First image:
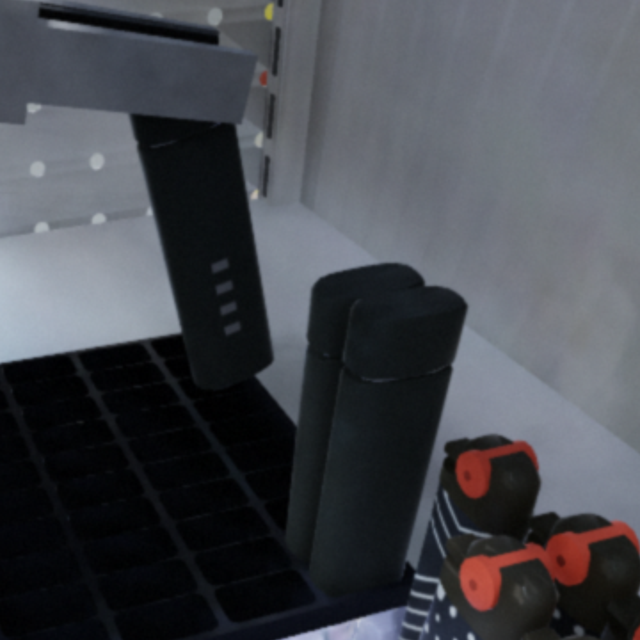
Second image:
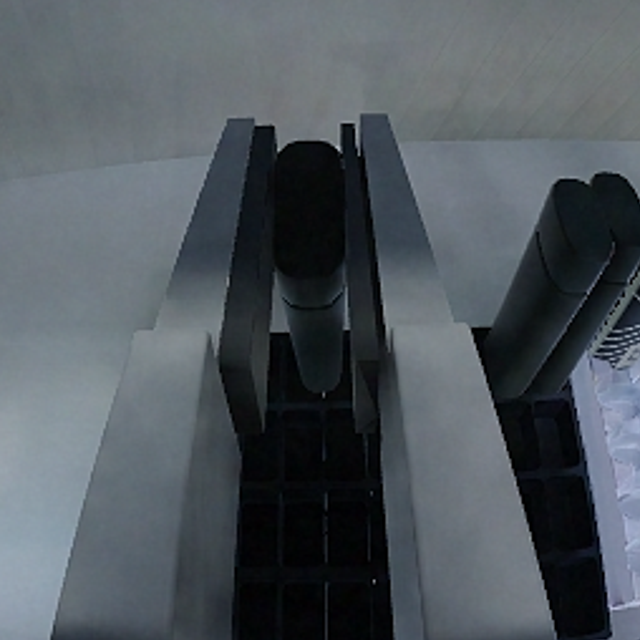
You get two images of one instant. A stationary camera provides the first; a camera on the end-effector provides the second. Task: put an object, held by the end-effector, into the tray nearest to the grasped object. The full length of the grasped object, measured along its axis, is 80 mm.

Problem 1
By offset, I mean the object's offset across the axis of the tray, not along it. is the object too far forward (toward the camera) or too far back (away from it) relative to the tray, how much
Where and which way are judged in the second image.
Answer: too far forward, 3.1 mm
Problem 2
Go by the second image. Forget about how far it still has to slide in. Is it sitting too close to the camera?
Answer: Yes
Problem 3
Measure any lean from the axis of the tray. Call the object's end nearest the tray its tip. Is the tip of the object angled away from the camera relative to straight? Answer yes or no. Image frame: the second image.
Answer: yes
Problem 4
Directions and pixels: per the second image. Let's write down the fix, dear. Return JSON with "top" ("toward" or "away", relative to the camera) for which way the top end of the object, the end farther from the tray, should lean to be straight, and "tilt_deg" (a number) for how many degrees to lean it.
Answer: {"top": "away", "tilt_deg": 14}
